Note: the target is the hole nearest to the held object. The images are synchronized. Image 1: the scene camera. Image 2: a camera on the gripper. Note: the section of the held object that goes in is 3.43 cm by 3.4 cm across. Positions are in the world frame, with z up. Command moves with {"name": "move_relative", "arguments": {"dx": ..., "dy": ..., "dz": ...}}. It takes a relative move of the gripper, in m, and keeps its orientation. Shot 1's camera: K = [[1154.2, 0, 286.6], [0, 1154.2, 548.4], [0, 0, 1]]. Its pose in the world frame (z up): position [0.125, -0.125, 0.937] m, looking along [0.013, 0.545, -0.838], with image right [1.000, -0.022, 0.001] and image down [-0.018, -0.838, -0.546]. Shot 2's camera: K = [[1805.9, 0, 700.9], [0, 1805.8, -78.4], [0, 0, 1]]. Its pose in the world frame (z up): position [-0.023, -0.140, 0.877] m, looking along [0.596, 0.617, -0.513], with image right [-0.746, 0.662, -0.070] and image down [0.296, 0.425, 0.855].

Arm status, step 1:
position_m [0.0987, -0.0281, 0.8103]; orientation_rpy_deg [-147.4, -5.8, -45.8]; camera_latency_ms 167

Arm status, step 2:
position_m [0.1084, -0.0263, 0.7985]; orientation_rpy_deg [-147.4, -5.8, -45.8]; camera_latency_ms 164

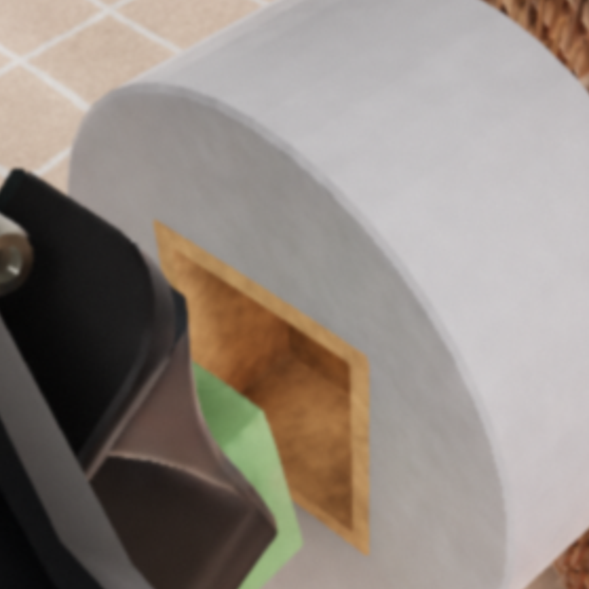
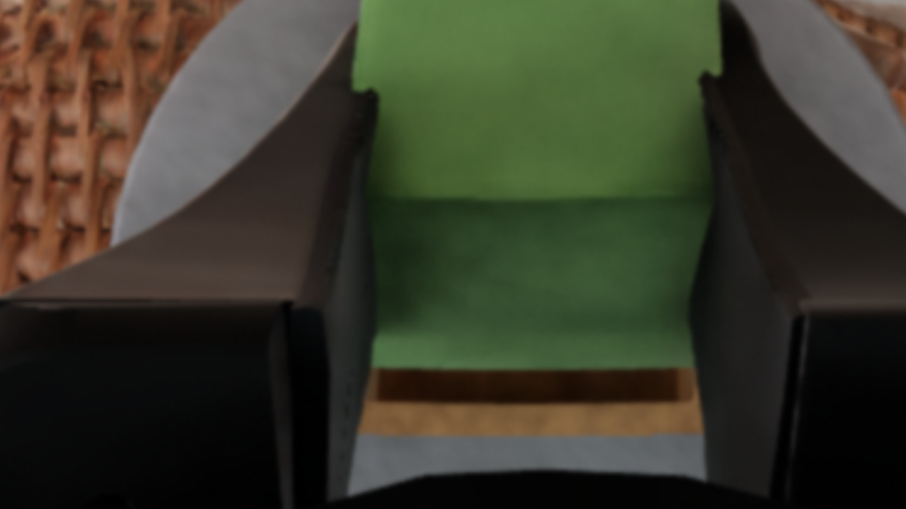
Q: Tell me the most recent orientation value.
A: [-147.4, -5.8, -45.8]
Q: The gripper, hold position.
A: {"name": "move_relative", "arguments": {"dx": 0.0000, "dy": 0.0000, "dz": 0.0000}}
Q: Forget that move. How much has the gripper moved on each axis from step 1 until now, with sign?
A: [0.0097, 0.0018, -0.0118]
